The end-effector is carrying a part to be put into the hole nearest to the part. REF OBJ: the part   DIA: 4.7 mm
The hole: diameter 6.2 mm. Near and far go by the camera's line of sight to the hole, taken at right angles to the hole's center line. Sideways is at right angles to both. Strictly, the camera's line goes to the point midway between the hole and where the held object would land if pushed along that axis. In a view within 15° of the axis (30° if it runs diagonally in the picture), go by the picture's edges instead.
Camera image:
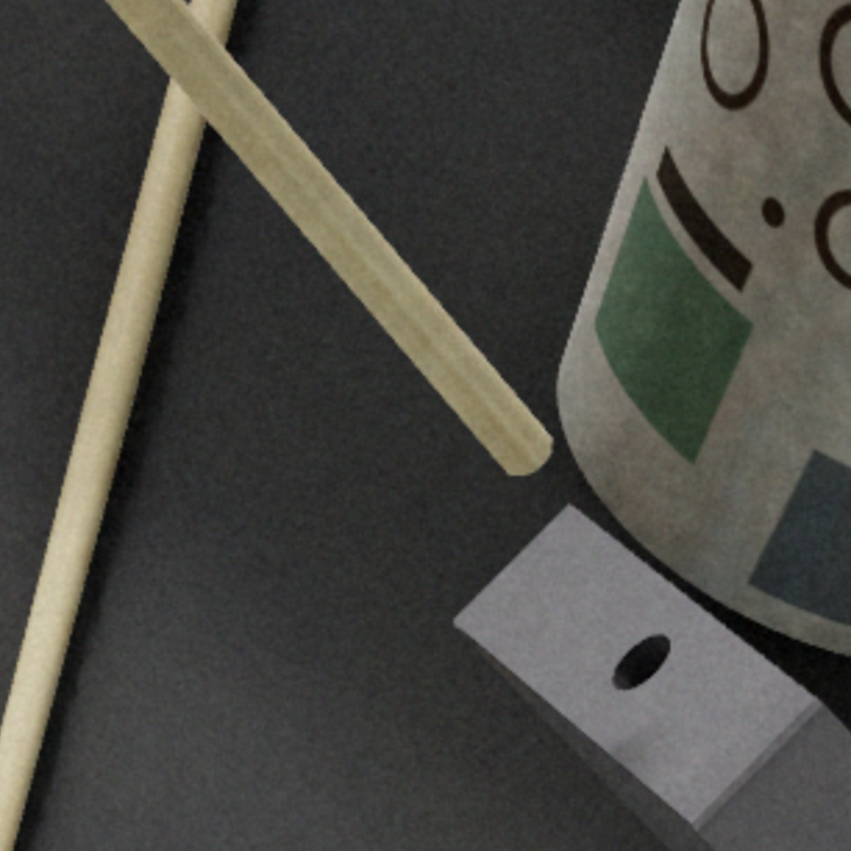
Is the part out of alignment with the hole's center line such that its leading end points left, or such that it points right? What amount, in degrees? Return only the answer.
left, 3 deg

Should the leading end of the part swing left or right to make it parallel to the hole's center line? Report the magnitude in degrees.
right, 3 deg

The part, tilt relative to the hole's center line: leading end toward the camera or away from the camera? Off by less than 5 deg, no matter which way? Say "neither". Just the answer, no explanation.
neither
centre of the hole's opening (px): (641, 662)
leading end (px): (532, 459)
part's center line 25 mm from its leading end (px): (360, 254)
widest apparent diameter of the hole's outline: 73 px
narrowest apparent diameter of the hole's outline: 34 px
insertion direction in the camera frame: [0.60, 0.63, 0.49]
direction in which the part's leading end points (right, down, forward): [0.55, 0.65, 0.53]
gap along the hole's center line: 21.1 mm
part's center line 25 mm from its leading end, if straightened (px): (345, 259)
